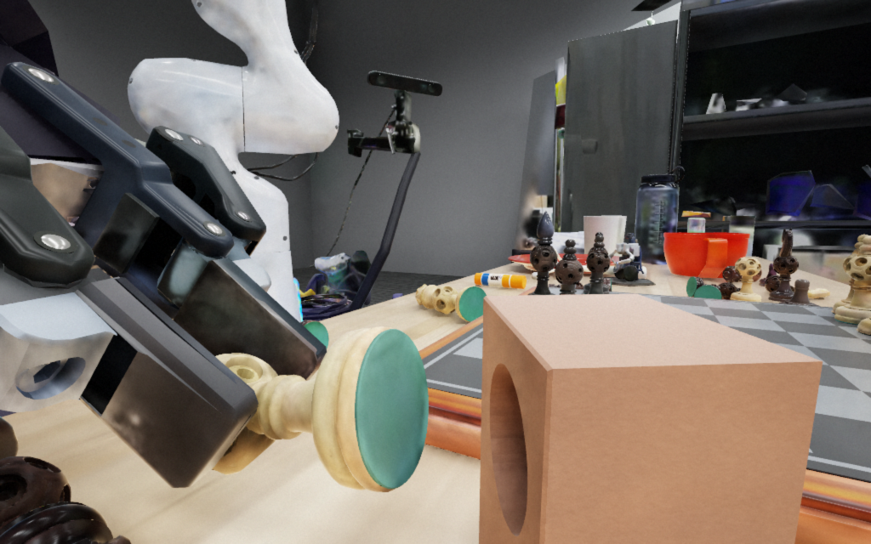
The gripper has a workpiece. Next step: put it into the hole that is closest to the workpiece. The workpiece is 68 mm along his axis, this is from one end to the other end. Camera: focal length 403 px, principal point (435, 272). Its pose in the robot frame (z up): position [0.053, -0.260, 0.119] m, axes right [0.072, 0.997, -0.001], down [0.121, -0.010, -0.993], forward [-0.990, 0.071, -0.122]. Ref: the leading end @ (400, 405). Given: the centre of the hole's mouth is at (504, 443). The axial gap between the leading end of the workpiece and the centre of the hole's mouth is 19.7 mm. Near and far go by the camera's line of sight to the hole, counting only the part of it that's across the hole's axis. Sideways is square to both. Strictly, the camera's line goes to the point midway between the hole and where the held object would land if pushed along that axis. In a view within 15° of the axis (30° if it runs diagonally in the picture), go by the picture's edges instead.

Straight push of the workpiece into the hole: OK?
No. Swing the workpiece's rear end 3° toward the bottom of the picture and 26° nearer to the camera, pivoting on its leading end. Move the workpiece 7.3 mm toward the bottom of the picture and 3.7 mm further from the camera. Then push it straight in.
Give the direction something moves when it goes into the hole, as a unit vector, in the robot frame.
[0.00, 1.00, 0.00]
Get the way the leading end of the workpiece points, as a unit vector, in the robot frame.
[0.40, 0.90, 0.16]
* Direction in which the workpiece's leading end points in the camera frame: [0.93, -0.12, -0.36]
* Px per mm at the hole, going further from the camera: 1.2
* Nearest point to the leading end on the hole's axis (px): (400, 447)
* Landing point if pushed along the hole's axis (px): (505, 401)
